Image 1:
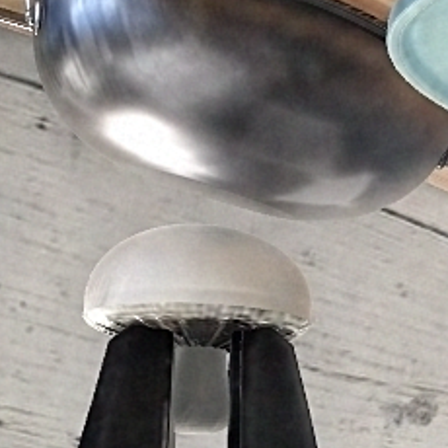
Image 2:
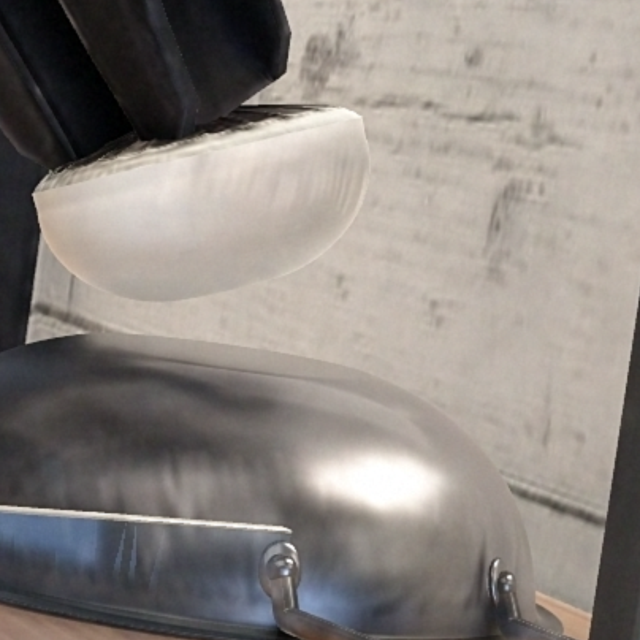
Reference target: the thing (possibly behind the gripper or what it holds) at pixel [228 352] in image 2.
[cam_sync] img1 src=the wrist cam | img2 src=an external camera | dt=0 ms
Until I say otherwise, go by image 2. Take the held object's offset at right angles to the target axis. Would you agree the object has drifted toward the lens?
No
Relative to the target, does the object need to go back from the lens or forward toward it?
Forward toward the lens, 1.2 mm.
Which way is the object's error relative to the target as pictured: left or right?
Left
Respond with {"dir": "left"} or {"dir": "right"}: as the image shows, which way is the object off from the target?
{"dir": "left"}
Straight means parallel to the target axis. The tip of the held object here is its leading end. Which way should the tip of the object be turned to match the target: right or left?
Left
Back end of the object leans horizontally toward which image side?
Left
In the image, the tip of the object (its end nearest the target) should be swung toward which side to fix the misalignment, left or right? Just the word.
left
